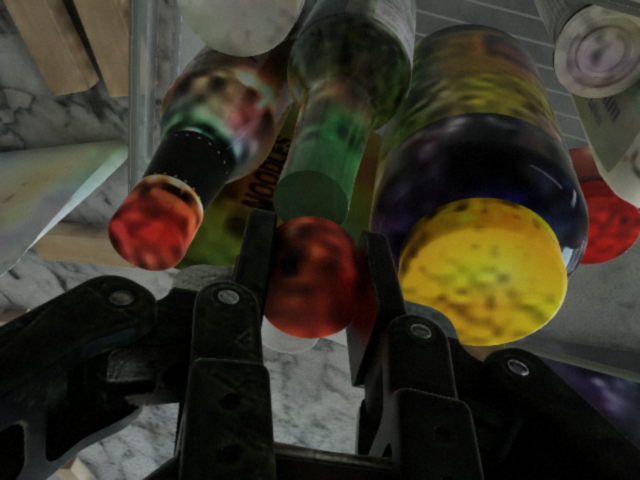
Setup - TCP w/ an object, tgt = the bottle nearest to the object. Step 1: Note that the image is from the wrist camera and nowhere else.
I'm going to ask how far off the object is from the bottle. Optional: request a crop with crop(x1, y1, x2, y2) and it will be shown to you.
crop(170, 160, 410, 400)
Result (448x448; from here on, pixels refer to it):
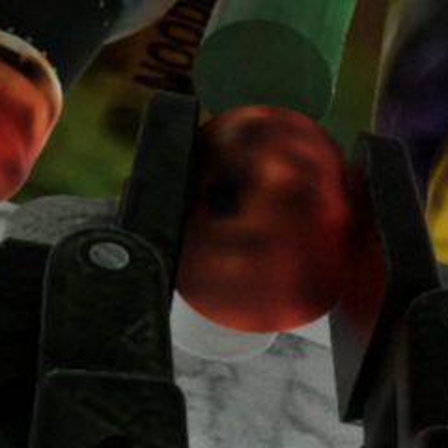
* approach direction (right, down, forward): [0.15, -0.60, 0.78]
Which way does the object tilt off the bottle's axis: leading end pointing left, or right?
left
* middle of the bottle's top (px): (262, 82)
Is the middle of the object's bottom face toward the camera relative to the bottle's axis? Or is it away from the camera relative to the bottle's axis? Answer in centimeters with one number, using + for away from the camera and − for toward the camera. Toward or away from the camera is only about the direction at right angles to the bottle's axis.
+0.55
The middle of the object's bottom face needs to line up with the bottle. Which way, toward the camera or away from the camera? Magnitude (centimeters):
toward, 0.55 cm
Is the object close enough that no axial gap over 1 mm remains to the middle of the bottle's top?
no
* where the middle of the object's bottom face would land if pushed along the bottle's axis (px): (278, 118)
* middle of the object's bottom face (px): (262, 181)
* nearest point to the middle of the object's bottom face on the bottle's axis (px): (244, 144)
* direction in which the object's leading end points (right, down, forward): [0.00, -0.54, 0.84]
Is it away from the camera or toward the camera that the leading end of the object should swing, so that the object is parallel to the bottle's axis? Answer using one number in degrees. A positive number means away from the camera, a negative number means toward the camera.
-7
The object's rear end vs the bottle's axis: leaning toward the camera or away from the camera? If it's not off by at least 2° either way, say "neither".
toward
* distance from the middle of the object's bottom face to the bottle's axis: 0.67 cm
